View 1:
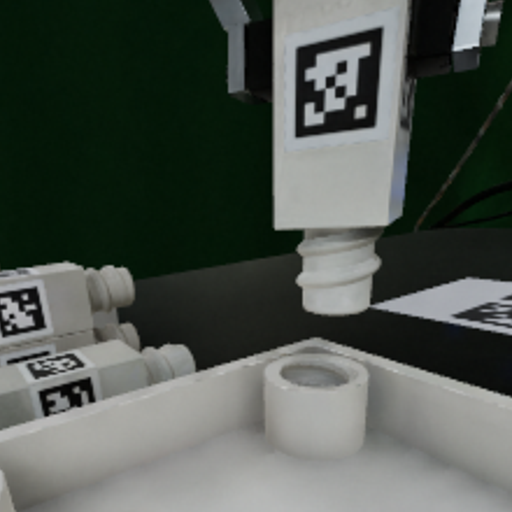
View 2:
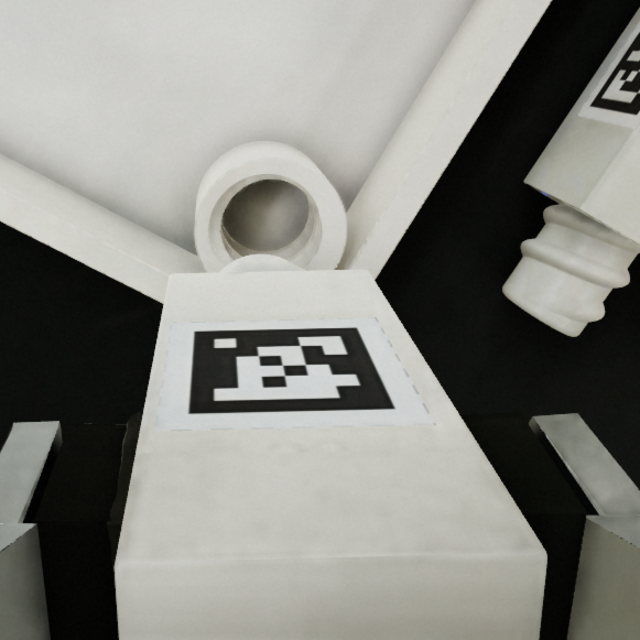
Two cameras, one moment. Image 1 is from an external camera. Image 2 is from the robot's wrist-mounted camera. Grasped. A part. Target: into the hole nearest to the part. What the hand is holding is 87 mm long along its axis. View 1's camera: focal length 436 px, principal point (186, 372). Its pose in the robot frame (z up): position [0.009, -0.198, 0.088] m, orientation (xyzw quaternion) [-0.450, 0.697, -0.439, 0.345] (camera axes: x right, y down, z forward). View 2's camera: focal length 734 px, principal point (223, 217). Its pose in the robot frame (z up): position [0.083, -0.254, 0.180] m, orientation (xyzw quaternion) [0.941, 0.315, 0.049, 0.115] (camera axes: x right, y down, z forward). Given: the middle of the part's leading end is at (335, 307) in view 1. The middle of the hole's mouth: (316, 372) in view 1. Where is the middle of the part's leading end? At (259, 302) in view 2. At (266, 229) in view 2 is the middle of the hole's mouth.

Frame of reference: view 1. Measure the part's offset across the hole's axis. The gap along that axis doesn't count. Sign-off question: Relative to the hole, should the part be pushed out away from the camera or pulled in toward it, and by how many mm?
In toward the camera, 8 mm
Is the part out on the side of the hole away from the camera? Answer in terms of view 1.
Yes
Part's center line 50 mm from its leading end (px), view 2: (283, 450)
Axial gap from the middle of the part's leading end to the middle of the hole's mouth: 19 mm
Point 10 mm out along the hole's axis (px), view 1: (317, 342)
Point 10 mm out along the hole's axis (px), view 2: (270, 242)
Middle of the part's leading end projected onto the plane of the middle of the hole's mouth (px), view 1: (332, 363)
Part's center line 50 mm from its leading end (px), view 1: (344, 129)
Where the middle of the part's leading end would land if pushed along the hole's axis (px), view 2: (253, 271)
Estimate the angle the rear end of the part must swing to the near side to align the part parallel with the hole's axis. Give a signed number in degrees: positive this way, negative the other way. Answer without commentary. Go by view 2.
0
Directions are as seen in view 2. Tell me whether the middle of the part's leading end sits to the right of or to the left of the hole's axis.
Left
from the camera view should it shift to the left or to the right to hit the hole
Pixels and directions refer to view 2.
to the right
